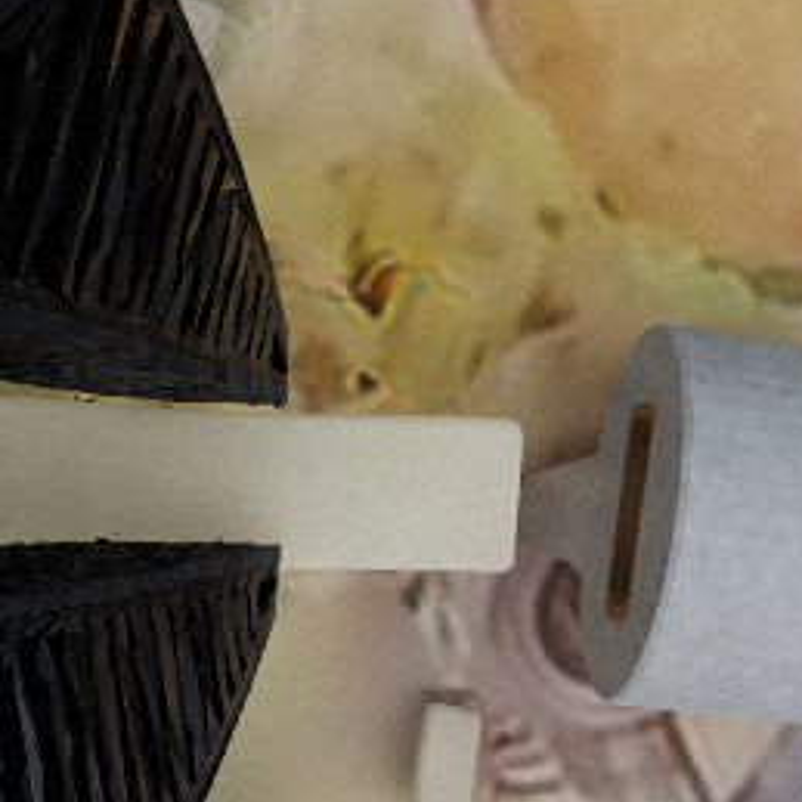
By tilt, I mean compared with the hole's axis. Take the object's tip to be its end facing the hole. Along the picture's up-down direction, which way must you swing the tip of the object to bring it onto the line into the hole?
Downward
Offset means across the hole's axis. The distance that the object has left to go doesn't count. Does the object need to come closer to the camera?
No.
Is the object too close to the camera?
Yes.
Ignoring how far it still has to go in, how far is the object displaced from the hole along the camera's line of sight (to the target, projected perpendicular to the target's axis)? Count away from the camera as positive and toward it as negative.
-1.9 mm
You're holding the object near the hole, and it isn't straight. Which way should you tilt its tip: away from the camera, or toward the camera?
away
